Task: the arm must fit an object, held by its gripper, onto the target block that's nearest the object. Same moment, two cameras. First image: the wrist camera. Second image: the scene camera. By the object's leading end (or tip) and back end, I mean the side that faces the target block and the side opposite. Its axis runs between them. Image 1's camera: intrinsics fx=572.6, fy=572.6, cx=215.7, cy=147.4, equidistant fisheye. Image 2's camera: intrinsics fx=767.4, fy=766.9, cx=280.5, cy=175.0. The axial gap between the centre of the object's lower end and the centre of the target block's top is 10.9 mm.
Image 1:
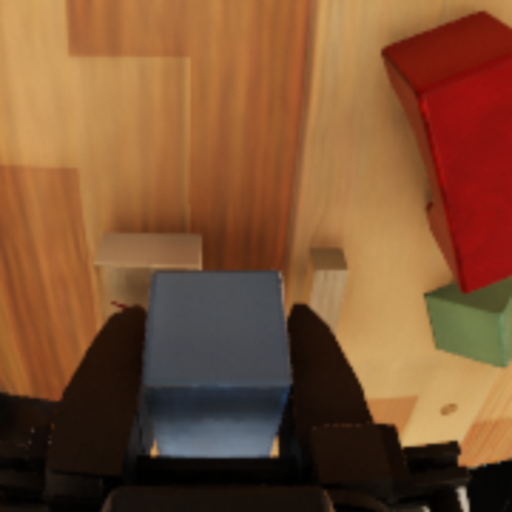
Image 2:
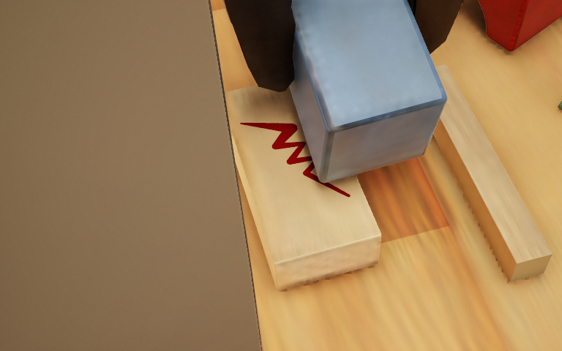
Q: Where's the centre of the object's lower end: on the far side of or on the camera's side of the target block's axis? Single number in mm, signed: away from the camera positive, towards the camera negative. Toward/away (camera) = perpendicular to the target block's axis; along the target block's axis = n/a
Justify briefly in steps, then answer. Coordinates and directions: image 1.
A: Image 1: leading end at x=214, y=334, target block at x=153, y=344
Image 2: leading end at x=338, y=74, target block at x=294, y=158
Let g be the gap along the axis, d the offset away from image 1's camera, and s the offset to the right in image 1
s ≈ 16.7 mm
In image 1 it looks -4.4 mm out along the axis: 0.73 g + 0.68 d - 0.04 s = -4.4
In image 2 it looks 22.5 mm out along the axis: 0.6 g - 0.78 d + 0.15 s = 22.5
Solving: g = 10.9 mm, d = -17.2 mm
So: -17.2

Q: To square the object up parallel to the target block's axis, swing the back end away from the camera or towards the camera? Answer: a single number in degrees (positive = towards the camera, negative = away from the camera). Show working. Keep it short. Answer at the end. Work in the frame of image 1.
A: If it were straight, the object would be seen about 46° from end-on
It's seen about 60° from end-on
Its back end leans 60 - 46 = 14° away from the camera, so its leading end points towards the camera
So: 14

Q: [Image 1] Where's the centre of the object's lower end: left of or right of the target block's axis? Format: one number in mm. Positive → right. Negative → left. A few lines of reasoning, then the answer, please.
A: Leading end at x=214, y=334, target block at x=153, y=344
Gap along the axis ≈ 10.9 mm
Pushed straight on, it lands at x=214, y=306
Its miss has a component of 58.5 px right
Scale that way ≈ 3.51 px/mm
Offset = 58.5 / 3.51 = 16.7 mm
So: 16.7

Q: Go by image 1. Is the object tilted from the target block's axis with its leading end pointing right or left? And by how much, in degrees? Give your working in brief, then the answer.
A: Leading end at x=214, y=334
20 mm back along its center line: x=214, y=403
If it were straight, that would be at x=213, y=393
The difference has a component of 2.0 px right
At about 4.18 px/mm, that's 2.0 / 4.18 = 0.5 mm
Its back end leans asin(0.5 / 20) = 1° that way, so its leading end points left
So: Left, 1°

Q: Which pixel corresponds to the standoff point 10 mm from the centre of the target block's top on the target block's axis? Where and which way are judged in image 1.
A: x=150, y=369

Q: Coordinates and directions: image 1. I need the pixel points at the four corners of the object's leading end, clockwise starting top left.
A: x=147, y=266, x=282, y=267, x=262, y=381, x=165, y=381

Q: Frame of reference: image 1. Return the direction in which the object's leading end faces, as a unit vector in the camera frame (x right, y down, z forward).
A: [0.00, -0.66, 0.75]

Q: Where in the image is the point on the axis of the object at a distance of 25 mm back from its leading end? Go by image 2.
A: x=349, y=24

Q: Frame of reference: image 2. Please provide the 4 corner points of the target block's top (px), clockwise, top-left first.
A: x=217, y=92, x=311, y=69, x=383, y=234, x=274, y=265

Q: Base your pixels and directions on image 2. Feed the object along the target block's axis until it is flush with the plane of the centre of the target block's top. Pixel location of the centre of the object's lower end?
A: x=338, y=100

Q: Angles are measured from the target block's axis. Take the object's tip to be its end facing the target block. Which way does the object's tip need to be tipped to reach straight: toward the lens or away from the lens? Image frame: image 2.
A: Toward the lens, by 14°.

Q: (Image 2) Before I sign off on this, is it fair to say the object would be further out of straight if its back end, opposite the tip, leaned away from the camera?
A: No
